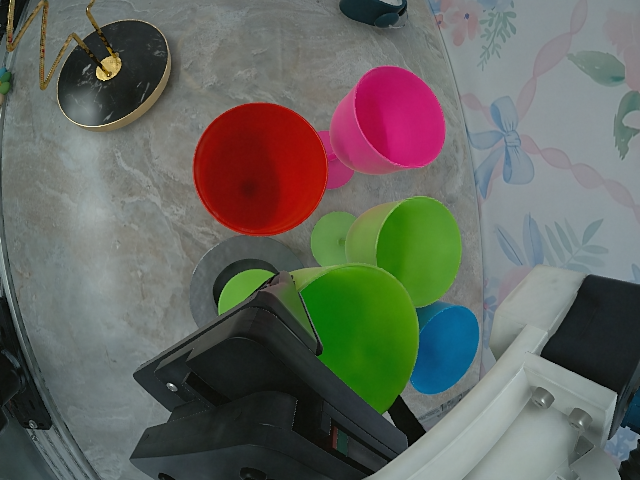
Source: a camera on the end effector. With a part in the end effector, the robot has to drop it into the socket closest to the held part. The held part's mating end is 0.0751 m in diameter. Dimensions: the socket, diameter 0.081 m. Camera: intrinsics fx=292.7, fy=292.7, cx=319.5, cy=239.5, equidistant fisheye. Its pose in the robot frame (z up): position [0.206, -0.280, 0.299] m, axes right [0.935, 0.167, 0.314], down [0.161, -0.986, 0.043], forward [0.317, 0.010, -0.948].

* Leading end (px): [256, 308]
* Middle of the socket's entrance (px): [250, 297]
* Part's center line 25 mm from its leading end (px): [264, 311]
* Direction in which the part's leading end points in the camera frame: [-0.46, 0.09, 0.88]
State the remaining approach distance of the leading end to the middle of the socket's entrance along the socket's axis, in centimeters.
Unclear when looking along the axis: about 0.7 to 3.9 cm. A look from the side would settle it.
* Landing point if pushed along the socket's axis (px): [254, 302]
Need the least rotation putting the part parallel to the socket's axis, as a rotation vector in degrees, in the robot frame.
[9, -8, 0]
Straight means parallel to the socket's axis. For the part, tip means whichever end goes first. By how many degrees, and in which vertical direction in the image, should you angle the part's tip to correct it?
7.3° up
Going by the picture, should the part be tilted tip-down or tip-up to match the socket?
tip-up
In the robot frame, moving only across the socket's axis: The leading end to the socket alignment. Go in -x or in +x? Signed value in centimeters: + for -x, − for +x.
0.4
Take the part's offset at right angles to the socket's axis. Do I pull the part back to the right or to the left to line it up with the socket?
left
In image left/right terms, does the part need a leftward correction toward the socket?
Yes
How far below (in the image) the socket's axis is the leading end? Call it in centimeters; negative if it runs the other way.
0.5
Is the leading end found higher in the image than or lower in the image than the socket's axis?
Lower
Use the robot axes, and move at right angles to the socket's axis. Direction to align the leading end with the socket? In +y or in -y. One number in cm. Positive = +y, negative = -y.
0.4
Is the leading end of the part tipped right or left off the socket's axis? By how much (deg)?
9.2° left
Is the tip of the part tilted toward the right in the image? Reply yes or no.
no
